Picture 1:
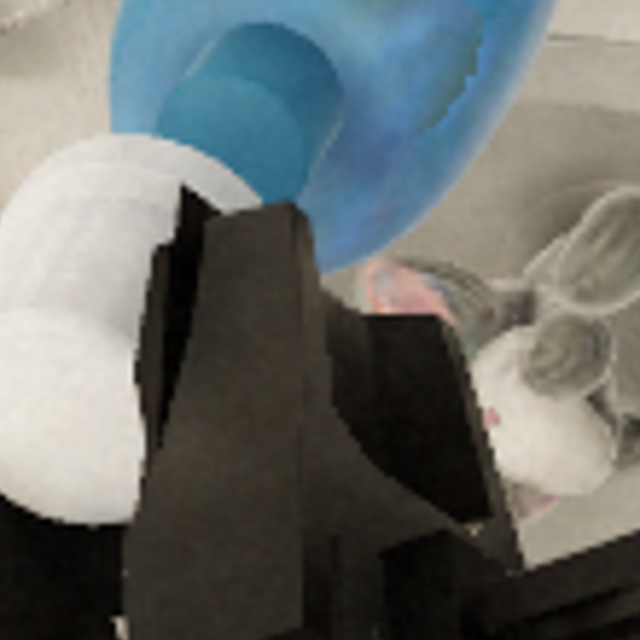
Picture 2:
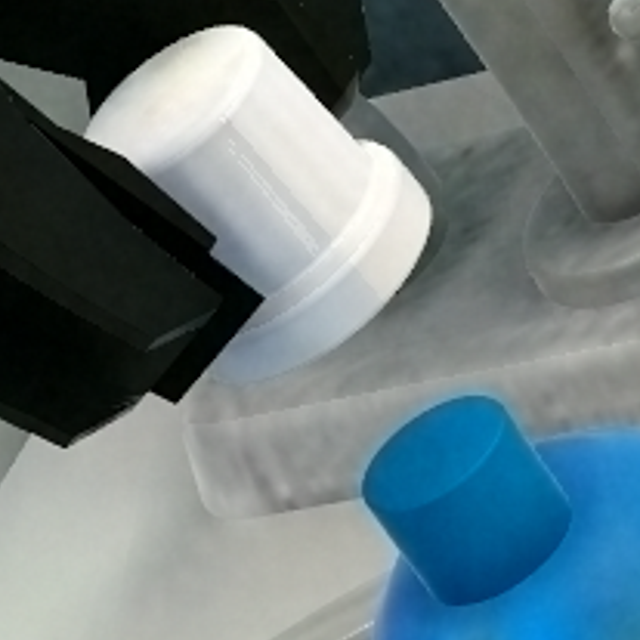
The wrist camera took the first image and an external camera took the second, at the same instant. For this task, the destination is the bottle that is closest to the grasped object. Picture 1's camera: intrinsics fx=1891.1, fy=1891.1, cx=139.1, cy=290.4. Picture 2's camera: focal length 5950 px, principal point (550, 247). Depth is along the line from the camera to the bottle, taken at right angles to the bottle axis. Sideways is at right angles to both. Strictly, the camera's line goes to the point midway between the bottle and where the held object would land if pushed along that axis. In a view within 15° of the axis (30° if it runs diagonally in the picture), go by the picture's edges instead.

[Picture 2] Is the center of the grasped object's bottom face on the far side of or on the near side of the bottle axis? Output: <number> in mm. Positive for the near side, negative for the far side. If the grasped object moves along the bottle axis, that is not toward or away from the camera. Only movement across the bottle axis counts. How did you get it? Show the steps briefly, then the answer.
Picture 2: leading end at (317, 284), bottle at (431, 450)
Picture 1: leading end at (149, 264), bottle at (229, 151)
Let g be the gap along the axis, d the offset away from picture 2's camera, and s the offset to the right in picture 2
s ≈ 0.3 mm
In picture 2 it looks 18.1 mm out along the axis: 0.88 g + 0.47 d = 18.1
In picture 1 it looks 11.7 mm out along the axis: 0.55 g + 0.77 d + 0.33 s = 11.7
Solving: g = 20.2 mm, d = 0.6 mm
Answer: -0.6

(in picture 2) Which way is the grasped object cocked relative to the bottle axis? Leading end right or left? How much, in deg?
Right, 4°
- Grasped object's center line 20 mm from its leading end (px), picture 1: (76, 399)
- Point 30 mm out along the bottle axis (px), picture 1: (111, 320)
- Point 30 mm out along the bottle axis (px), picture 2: (259, 208)
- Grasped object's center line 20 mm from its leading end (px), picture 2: (187, 128)
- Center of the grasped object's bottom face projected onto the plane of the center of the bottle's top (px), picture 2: (432, 446)
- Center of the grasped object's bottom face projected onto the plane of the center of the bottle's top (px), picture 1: (225, 156)

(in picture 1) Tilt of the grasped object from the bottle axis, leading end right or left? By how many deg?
Left, 4°

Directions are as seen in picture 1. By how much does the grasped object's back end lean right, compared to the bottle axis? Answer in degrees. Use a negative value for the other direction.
4
